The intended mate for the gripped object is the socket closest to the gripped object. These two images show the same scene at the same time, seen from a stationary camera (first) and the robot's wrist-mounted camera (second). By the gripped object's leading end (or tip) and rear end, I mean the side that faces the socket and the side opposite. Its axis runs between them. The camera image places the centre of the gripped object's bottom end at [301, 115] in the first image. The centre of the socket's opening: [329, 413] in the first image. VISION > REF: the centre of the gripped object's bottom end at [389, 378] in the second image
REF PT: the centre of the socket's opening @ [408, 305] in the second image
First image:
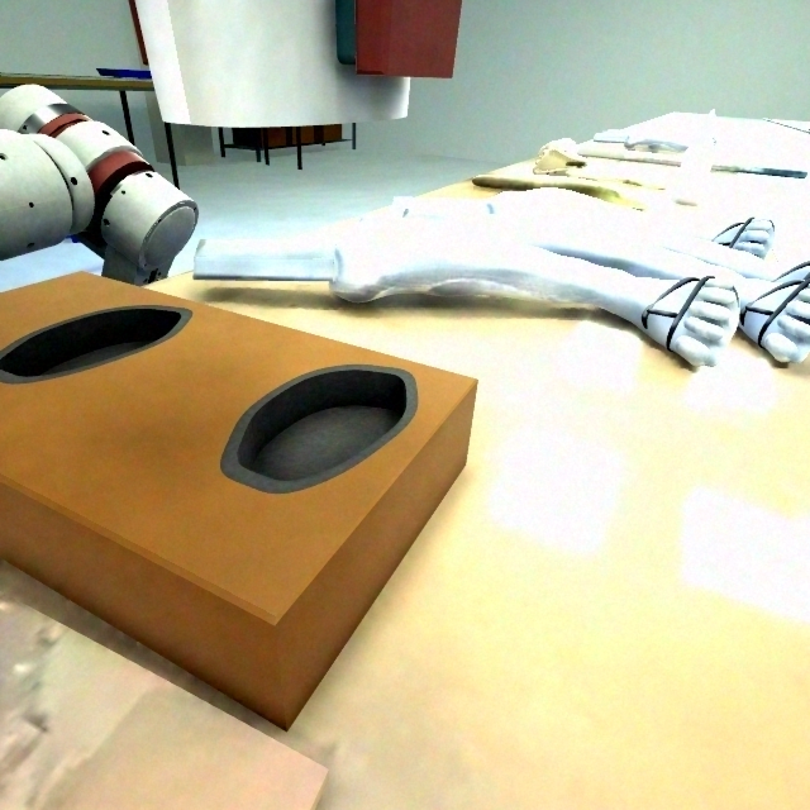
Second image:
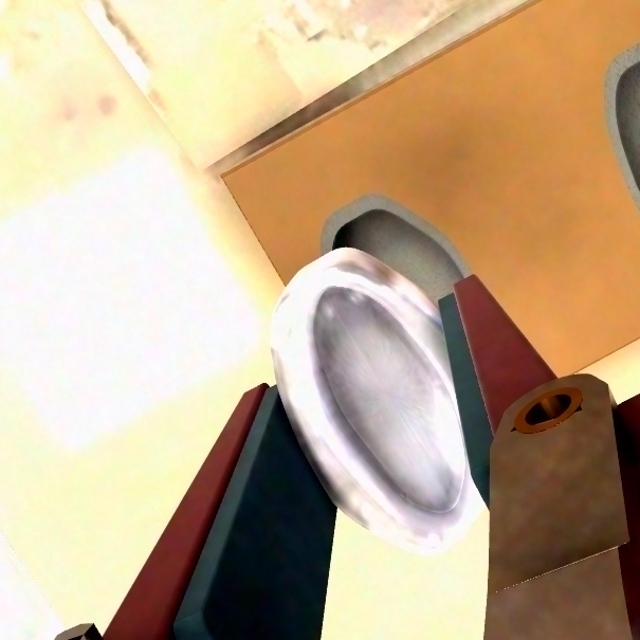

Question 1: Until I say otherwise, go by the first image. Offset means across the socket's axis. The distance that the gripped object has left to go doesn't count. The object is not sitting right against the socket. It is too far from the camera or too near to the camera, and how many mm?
Too near to the camera, by 6 mm.

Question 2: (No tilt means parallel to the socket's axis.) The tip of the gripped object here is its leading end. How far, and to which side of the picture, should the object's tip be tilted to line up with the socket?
2° to the left

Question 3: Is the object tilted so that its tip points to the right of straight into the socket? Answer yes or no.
yes

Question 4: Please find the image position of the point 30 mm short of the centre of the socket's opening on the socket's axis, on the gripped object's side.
[326, 284]

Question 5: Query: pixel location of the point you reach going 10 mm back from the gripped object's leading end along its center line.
[296, 37]

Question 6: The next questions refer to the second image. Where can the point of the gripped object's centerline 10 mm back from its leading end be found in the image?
[388, 400]

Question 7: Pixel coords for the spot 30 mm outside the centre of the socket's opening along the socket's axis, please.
[410, 349]

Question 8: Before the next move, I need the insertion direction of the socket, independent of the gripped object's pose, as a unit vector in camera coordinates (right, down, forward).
[-0.02, -0.10, 1.00]

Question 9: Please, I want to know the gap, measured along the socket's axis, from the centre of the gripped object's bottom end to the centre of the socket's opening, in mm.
59 mm

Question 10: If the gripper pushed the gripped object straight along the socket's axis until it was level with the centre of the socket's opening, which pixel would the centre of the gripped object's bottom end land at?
[390, 282]

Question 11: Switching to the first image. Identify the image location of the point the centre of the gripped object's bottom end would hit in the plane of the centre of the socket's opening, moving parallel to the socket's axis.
[314, 429]
